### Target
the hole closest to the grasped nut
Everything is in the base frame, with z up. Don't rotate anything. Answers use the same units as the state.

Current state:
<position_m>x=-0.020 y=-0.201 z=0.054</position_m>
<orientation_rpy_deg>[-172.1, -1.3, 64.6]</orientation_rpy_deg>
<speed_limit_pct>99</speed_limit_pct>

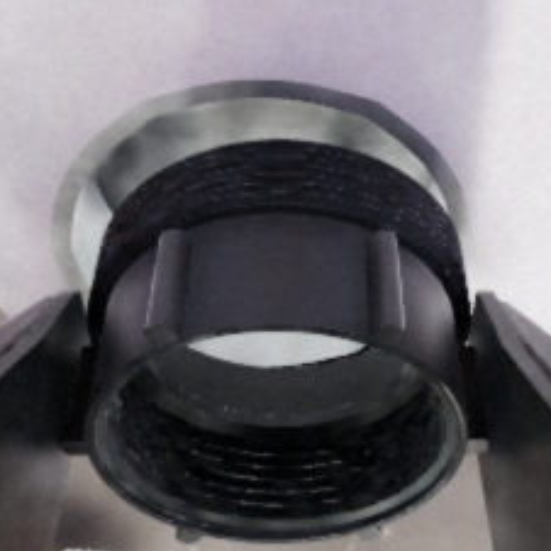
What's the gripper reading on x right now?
-0.020 m
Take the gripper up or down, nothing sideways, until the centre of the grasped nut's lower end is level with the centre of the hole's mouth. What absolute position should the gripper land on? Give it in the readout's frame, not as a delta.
x=-0.020 y=-0.201 z=0.053
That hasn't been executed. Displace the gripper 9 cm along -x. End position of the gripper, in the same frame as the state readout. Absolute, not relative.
x=-0.110 y=-0.201 z=0.054
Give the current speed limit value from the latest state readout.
99%
